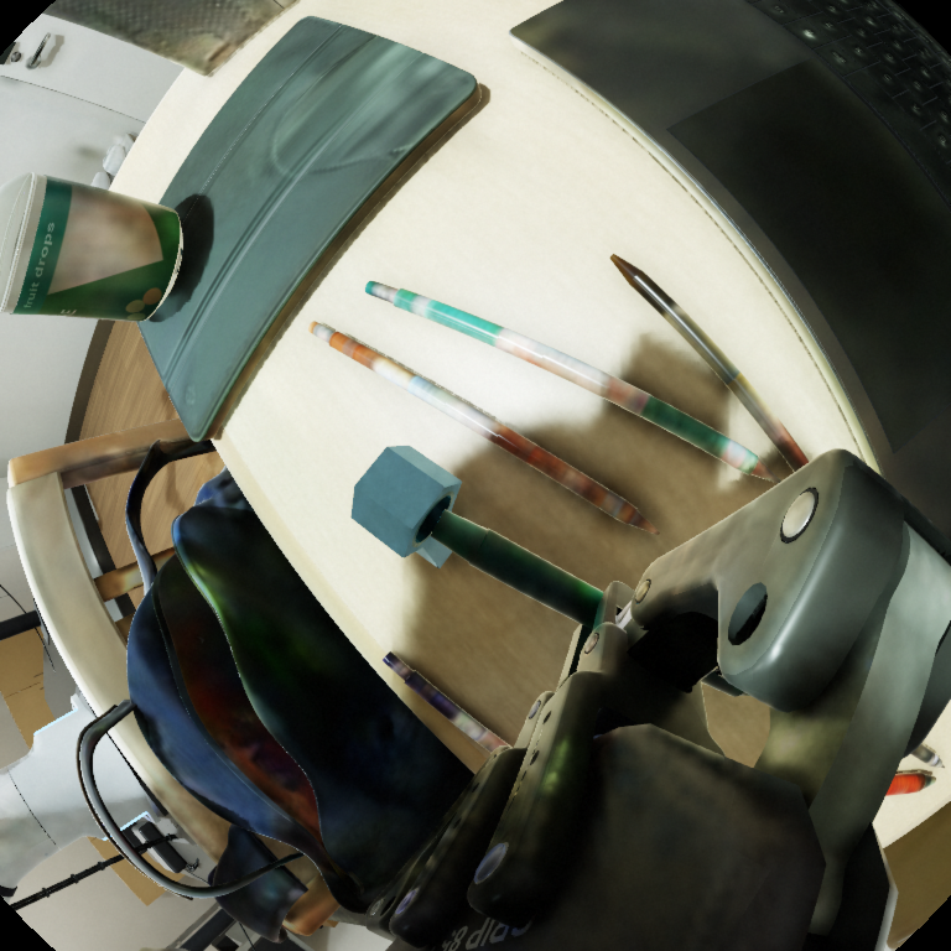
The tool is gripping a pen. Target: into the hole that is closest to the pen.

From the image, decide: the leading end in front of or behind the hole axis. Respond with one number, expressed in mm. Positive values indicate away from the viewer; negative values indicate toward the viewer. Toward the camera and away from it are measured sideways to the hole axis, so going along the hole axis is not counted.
-2
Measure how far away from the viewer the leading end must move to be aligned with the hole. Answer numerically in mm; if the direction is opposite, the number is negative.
+2
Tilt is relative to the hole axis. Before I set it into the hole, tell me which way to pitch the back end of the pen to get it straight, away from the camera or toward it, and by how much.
Toward the camera by 12.6°
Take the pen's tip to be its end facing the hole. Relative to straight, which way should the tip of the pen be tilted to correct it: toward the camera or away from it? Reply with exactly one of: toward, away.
away
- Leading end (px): (436, 522)
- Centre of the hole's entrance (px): (433, 519)
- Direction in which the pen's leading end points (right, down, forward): [-0.87, -0.50, -0.02]
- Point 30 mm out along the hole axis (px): (518, 579)
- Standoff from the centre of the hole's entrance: 2 mm
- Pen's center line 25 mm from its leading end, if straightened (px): (508, 572)
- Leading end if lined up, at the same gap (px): (438, 523)
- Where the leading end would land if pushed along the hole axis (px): (431, 518)
